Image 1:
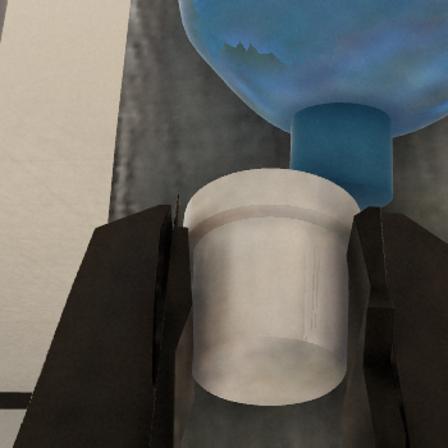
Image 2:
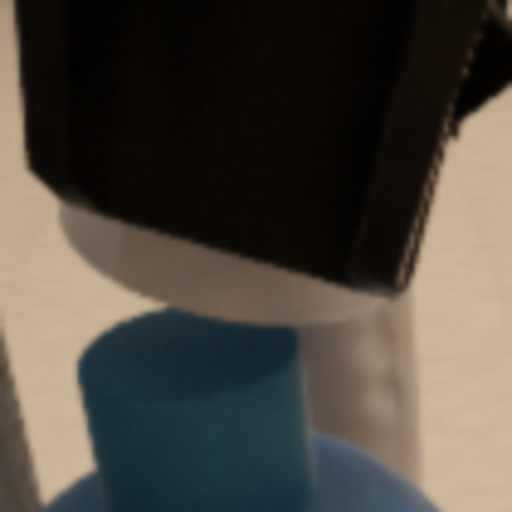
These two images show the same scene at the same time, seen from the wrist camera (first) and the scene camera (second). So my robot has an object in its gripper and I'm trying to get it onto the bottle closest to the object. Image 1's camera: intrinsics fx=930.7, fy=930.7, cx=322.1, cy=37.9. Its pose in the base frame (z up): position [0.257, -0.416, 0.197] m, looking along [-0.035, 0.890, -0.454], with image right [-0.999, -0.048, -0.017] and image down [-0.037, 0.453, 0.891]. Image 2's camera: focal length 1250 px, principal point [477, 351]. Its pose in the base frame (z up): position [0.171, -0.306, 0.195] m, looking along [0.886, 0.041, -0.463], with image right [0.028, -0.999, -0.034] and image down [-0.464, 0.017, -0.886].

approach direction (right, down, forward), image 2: [0.03, 0.89, 0.46]
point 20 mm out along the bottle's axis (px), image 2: [144, 62]
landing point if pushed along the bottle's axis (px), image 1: [274, 193]
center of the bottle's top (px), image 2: [189, 346]
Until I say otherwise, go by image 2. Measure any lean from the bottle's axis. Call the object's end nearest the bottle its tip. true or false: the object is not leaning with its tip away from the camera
false
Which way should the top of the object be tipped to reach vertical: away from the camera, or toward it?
away
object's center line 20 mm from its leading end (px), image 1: [269, 350]
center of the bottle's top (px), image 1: [340, 199]
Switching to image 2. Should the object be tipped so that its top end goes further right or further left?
left
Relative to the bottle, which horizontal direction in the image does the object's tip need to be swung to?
Right
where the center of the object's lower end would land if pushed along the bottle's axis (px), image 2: [241, 287]
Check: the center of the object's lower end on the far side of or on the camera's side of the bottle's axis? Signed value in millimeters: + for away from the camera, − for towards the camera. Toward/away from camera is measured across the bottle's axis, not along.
9.0
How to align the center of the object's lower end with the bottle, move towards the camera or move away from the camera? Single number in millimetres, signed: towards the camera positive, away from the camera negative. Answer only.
9.0
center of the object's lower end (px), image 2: [235, 242]
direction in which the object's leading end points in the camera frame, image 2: [-0.25, 0.85, 0.46]
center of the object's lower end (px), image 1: [273, 218]
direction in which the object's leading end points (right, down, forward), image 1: [-0.01, -0.72, 0.69]
